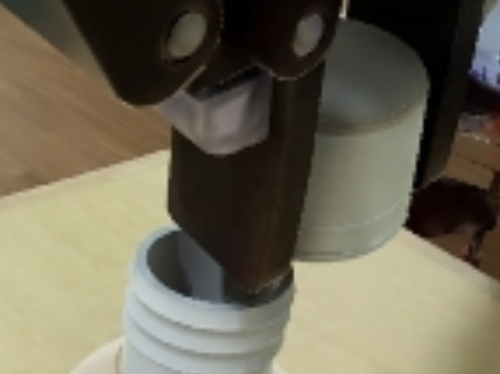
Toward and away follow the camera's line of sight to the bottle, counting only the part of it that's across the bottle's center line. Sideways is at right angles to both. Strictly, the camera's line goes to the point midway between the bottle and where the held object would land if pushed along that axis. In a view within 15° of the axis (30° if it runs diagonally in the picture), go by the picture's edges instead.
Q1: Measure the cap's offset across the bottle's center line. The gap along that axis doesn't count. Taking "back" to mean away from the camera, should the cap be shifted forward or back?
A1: forward

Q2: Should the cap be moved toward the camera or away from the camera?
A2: toward the camera

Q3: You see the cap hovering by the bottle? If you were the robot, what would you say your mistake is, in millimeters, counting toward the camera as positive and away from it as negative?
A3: -10 mm

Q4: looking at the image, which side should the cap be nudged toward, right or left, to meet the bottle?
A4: left

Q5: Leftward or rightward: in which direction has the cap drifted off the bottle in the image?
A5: Rightward

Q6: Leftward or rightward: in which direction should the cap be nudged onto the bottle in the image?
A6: Leftward

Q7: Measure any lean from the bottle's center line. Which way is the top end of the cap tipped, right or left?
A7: It's tipped left.

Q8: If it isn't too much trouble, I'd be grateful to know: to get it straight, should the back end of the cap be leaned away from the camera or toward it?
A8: Away
